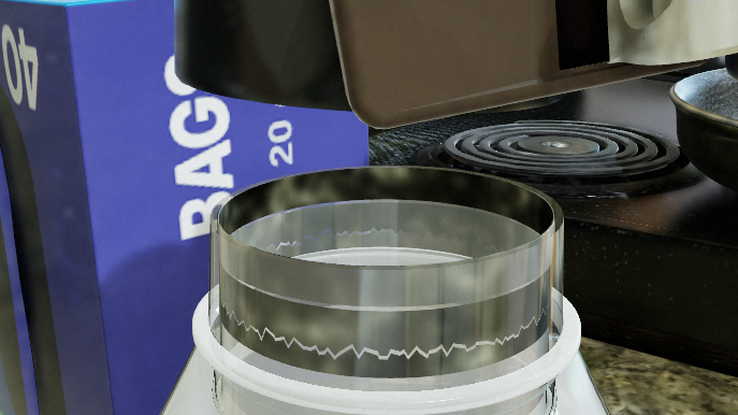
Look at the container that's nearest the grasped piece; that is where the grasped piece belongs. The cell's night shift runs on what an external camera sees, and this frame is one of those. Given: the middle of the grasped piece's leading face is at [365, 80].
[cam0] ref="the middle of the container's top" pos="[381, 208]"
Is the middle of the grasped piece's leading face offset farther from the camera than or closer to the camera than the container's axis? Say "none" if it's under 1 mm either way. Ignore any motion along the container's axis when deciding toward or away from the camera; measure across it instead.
farther
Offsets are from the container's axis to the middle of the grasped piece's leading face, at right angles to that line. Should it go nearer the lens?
Yes
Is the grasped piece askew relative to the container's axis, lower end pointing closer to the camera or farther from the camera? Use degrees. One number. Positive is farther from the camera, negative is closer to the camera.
-1
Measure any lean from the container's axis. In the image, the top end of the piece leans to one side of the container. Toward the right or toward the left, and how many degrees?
Toward the right, 4°
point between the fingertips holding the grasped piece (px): [304, 17]
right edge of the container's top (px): [563, 206]
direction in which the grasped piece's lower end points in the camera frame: [-0.03, 0.93, 0.38]
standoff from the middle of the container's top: 1.63 cm
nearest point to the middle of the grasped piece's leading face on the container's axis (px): [383, 90]
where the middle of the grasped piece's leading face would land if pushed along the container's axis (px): [365, 191]
